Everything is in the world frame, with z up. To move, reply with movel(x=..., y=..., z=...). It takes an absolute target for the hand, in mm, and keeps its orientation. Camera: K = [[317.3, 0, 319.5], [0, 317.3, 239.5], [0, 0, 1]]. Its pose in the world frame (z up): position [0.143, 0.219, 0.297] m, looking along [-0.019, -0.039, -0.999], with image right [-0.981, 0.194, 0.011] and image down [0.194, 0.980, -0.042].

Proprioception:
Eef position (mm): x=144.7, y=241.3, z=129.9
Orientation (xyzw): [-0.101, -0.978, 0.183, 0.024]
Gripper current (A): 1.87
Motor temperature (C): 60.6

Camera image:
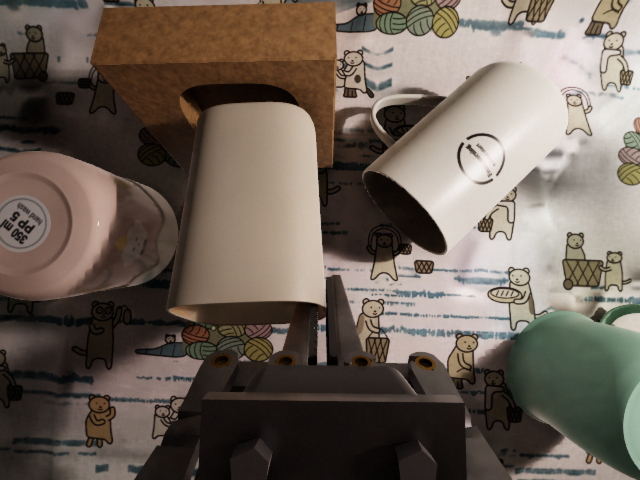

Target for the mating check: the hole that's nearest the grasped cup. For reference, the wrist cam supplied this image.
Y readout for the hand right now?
241.3

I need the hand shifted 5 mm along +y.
movel(x=144.7, y=246.3, z=129.9)

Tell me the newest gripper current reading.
1.87 A
